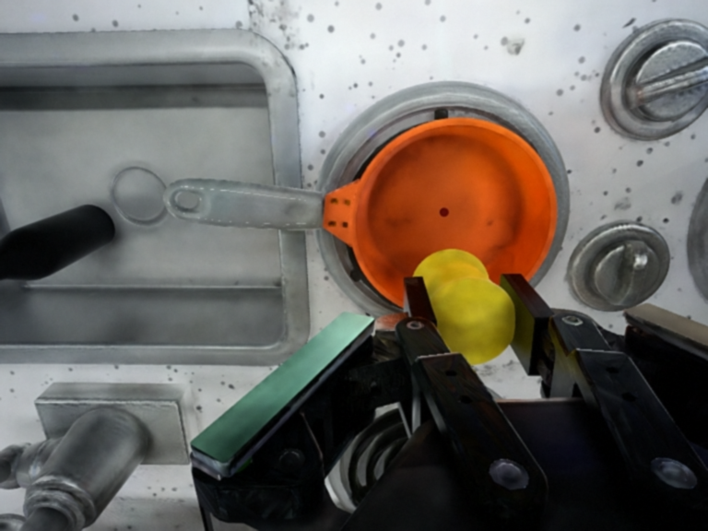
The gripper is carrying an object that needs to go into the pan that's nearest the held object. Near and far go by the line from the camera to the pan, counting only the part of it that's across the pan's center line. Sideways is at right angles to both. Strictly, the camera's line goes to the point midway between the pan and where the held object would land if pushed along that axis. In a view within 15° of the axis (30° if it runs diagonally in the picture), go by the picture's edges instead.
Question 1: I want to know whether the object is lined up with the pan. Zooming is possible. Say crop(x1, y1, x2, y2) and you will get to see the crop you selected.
crop(240, 70, 680, 510)
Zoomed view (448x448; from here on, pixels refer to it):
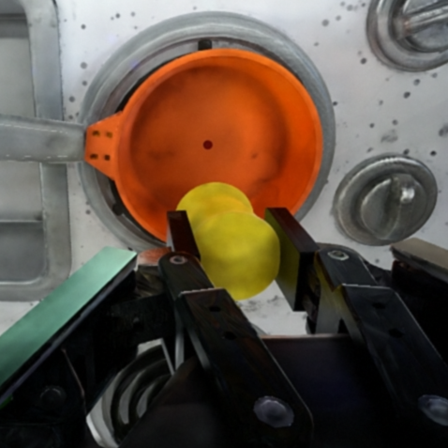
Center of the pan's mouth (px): [215, 158]
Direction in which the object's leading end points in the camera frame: [0.04, -0.27, 0.96]
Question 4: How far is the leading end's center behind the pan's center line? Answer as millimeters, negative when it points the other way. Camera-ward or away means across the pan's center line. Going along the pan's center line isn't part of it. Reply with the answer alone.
22.4
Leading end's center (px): [213, 220]
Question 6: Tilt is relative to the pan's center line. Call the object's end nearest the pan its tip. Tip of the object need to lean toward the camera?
Yes
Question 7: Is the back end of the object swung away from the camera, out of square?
No
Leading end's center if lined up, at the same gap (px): [218, 162]
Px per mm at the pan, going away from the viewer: 2.2
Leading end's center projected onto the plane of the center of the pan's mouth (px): [210, 214]
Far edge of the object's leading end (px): [231, 252]
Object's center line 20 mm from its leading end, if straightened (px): [222, 240]
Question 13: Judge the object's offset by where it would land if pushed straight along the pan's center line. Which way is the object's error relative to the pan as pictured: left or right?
Left
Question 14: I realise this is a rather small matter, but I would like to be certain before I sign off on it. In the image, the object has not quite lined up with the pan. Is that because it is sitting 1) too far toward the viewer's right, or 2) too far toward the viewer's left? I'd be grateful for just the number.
2
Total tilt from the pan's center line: 5°
